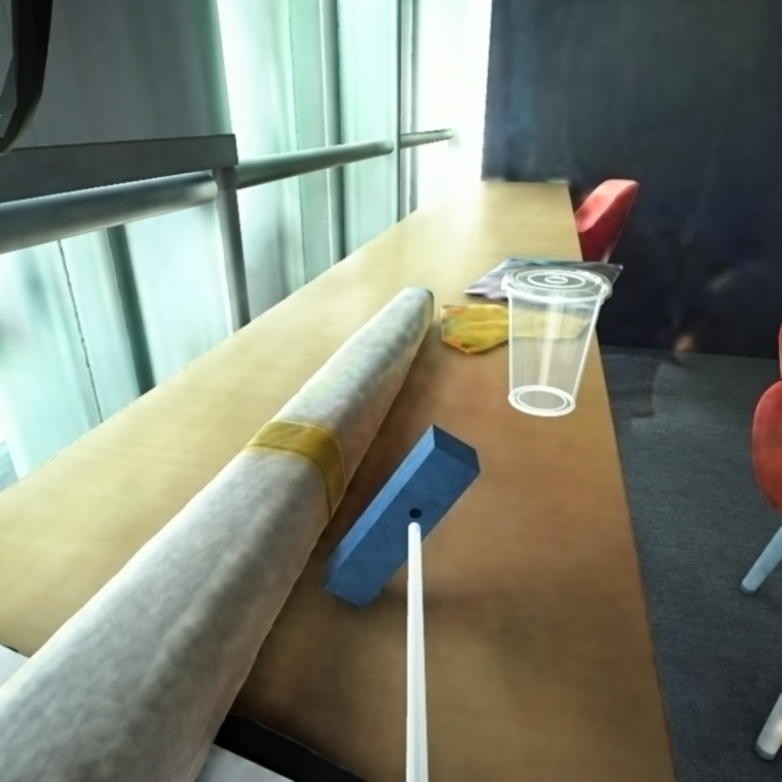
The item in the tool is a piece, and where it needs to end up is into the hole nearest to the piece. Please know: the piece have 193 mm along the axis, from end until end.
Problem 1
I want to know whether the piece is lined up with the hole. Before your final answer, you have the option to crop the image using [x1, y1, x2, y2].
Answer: [360, 480, 470, 590]
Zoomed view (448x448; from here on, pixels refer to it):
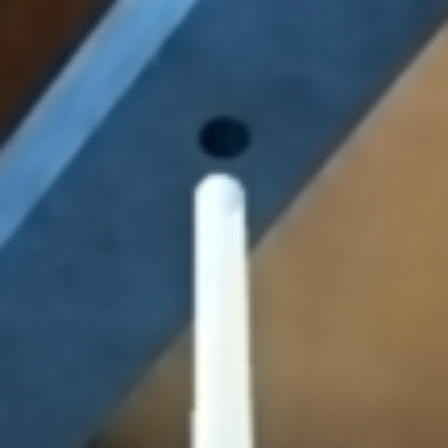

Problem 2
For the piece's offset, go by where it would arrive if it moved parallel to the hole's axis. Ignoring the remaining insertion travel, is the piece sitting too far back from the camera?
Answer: No.

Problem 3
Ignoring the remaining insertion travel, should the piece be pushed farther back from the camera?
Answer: Yes.

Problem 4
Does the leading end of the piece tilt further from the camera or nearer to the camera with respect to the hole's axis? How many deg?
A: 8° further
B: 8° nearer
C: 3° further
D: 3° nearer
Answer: A

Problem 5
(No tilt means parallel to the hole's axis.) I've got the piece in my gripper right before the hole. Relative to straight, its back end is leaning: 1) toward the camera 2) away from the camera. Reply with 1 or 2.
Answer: 1

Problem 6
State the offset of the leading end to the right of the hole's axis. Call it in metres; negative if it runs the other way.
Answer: -0.0007

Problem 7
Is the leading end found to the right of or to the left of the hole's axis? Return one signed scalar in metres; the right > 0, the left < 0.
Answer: -0.0007

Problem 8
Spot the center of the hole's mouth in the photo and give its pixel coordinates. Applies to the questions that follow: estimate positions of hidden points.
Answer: [224, 138]

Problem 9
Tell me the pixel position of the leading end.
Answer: [220, 196]

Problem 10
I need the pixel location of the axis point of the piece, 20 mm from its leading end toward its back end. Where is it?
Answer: [221, 285]

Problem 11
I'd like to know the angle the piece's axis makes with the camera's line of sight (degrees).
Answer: 30

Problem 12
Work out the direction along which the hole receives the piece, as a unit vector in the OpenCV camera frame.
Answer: [0.02, -0.42, 0.91]

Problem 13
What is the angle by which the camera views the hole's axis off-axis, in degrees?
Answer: 37

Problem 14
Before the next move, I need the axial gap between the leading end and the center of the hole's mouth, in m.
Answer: 0.0146

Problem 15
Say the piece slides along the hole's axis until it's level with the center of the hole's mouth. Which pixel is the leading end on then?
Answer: [218, 123]
